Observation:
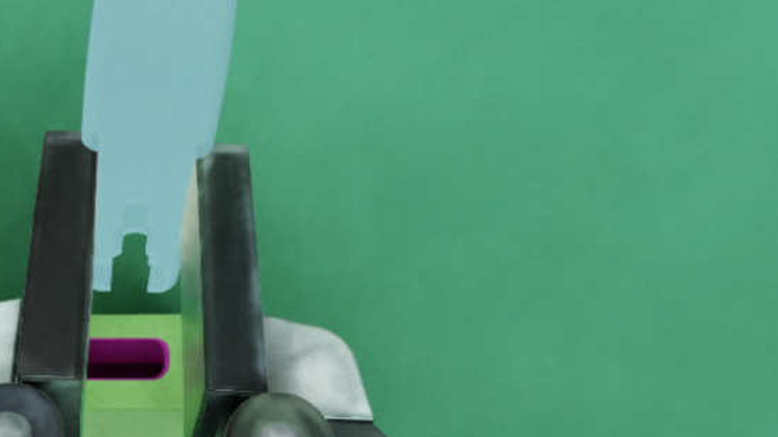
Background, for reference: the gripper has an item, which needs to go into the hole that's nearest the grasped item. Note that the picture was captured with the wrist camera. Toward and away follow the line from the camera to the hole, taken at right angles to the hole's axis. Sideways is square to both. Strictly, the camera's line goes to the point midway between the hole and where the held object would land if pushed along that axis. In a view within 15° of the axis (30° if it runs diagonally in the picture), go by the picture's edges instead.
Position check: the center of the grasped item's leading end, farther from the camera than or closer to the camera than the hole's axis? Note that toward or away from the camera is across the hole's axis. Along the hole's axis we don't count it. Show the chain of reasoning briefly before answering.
Leading end at (129,275), hole at (115,358)
Gap along the axis ≈ 19.5 mm
Pushed straight in, it lands at (143,313)
Its miss has a component of 29.8 px farther from the camera
Scale that way ≈ 5.11 px/mm
Offset = 29.8 / 5.11 = 5.8 mm
=> farther

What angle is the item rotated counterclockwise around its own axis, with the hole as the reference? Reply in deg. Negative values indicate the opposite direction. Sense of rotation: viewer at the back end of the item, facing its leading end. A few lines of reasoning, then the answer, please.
Across its leading end, its midline runs from (82,274) to (175,277)
Matched to the hole, that would run from (82,273) to (175,278)
So it's rolled about 1° counterclockwise
=> +1

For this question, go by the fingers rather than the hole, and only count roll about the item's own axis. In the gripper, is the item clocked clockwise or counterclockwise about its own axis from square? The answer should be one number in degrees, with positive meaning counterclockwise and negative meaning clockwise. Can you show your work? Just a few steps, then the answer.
Across its leading end, its midline runs from (82,274) to (175,277)
Square in the fingers, that would run from (82,273) to (175,277)
So it's rolled about 1° counterclockwise
=> +1

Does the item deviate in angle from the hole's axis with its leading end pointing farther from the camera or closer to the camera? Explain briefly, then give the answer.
Leading end at (129,275)
50 mm back along its center line: (146,147)
If it were straight, that would be at (77,137)
The difference has a component of 32.9 px closer to the camera
At about 6.6 px/mm, that's 32.9 / 6.6 = 5.0 mm
Its back end leans asin(5.0 / 50) = 6° that way, so its leading end points farther from the camera
=> farther

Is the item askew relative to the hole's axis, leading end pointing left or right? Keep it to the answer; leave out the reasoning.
left

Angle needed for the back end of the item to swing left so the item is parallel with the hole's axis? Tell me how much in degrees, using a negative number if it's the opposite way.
+9

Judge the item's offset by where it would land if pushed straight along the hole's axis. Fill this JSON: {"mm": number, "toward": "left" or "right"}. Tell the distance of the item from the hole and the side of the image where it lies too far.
{"mm": 8.1, "toward": "right"}

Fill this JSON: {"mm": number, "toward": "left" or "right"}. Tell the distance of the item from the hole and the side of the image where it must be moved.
{"mm": 8.1, "toward": "left"}

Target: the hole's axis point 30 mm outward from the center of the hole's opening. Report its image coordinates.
(88,303)

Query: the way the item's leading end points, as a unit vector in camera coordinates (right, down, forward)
[-0.08, 0.47, 0.88]

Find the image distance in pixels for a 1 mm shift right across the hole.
5.5

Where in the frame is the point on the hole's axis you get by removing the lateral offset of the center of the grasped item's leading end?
(98,324)
